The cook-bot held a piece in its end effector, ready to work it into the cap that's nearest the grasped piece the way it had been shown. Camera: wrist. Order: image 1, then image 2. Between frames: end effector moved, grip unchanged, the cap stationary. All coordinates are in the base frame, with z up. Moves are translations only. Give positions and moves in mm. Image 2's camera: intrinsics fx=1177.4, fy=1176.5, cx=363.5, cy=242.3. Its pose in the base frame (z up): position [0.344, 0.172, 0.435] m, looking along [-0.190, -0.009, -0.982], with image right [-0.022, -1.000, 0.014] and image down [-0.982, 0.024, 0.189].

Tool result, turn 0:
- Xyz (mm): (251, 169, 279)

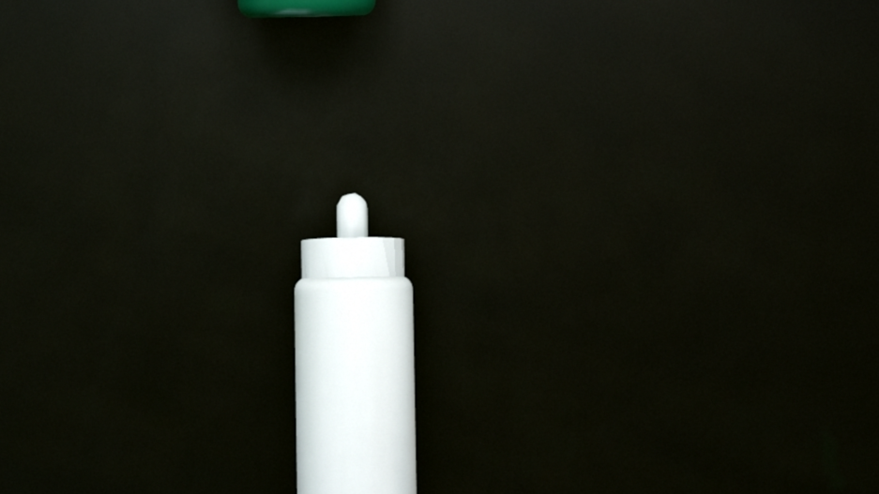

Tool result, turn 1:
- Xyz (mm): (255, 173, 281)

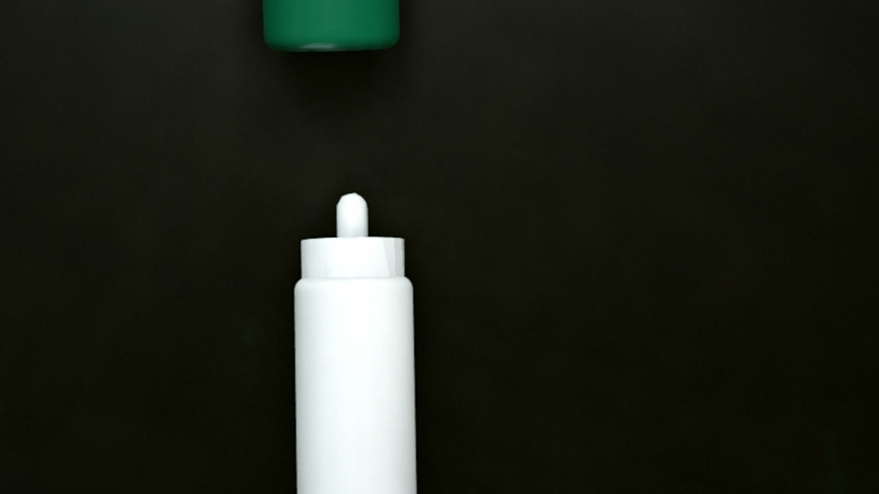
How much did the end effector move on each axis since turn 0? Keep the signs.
(4, 4, 2)
